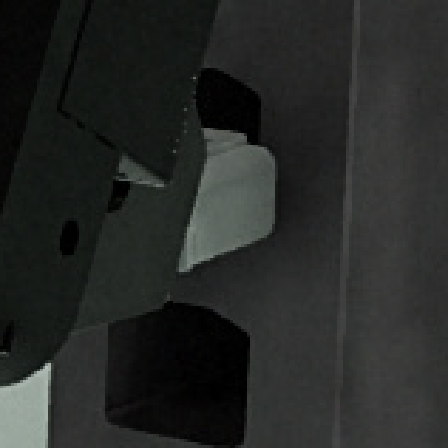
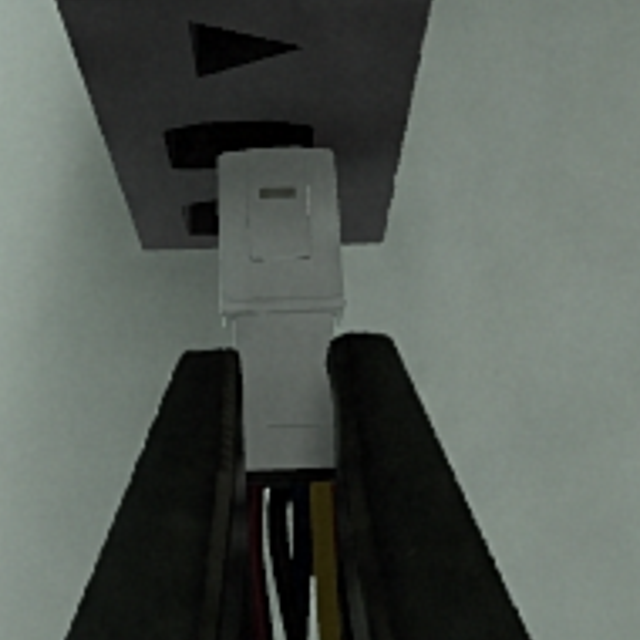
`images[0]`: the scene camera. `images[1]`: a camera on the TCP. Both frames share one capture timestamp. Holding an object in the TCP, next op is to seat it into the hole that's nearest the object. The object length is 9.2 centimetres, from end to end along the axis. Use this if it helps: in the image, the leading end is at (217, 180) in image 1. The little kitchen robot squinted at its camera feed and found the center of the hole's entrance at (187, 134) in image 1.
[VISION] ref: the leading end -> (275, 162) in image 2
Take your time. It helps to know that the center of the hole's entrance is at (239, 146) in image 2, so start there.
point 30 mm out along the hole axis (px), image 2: (247, 519)
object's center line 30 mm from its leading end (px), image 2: (293, 529)
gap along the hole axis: 0 mm
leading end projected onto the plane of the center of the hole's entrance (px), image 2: (275, 158)
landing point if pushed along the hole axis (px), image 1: (219, 180)

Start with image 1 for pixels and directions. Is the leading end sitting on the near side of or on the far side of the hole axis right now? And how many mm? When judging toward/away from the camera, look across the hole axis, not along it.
near side, 2 mm

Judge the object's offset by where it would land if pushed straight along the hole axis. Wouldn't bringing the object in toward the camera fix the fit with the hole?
No

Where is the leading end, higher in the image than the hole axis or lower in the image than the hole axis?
lower

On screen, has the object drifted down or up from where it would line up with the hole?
Down
